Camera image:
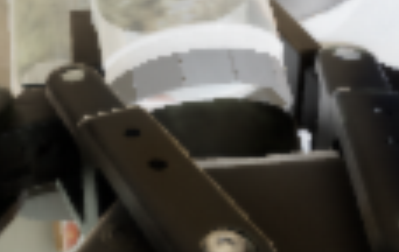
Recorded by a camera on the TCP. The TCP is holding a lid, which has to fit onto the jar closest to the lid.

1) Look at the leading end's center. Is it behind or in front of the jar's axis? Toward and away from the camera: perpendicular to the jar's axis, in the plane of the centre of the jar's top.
behind

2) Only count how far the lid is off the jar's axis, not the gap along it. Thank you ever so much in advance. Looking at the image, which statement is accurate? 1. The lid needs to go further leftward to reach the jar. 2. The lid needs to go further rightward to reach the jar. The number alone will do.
2

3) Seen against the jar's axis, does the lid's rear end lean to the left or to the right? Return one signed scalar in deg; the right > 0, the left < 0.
-0.3

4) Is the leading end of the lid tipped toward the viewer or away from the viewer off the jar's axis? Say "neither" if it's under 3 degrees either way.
away

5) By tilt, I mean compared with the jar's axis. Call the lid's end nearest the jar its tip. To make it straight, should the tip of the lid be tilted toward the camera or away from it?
The tip should be tilted 4.0° toward the camera.

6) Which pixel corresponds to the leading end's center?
[193, 143]

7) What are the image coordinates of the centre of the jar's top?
[198, 119]

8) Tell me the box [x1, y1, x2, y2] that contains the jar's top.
[110, 81, 290, 149]

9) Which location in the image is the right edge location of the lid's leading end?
[296, 126]

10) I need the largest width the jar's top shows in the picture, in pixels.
183 px

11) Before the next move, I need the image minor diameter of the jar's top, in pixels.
61 px

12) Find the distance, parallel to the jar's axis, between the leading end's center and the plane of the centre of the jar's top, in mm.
3 mm

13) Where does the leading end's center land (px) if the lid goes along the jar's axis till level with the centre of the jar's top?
[191, 131]

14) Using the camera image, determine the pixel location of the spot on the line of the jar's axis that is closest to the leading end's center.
[201, 131]
